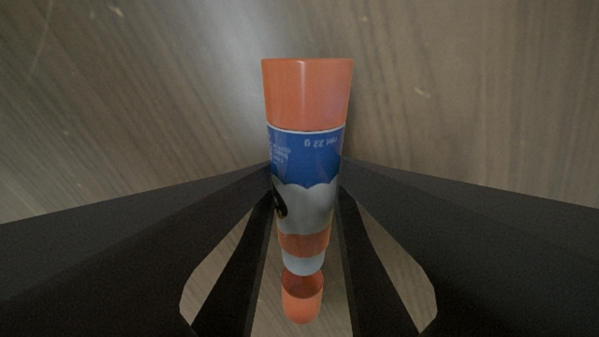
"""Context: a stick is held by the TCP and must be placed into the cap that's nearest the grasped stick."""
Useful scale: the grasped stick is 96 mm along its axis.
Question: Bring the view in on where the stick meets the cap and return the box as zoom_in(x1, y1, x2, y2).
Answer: zoom_in(150, 47, 440, 337)
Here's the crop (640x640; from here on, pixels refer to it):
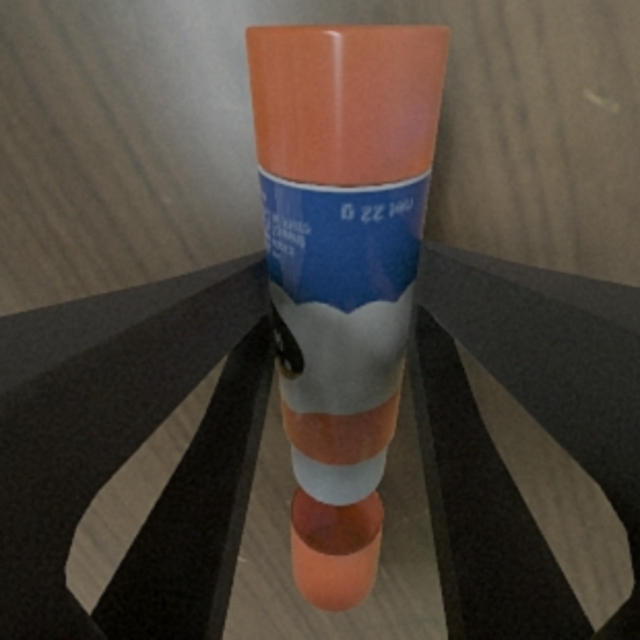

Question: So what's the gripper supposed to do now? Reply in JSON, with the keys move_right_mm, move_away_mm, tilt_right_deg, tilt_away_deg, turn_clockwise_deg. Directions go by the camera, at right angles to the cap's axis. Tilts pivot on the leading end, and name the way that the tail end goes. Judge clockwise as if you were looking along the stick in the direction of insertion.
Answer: {"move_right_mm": -0.1, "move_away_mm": 3.4, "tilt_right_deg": 0, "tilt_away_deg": 11, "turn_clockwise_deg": 0}
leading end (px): (338, 457)
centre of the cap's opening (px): (336, 507)
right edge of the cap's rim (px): (380, 509)
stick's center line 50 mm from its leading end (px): (341, 305)
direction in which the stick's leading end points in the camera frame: [0.00, 0.85, 0.53]
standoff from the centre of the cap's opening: 23 mm
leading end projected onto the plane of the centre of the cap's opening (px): (336, 518)
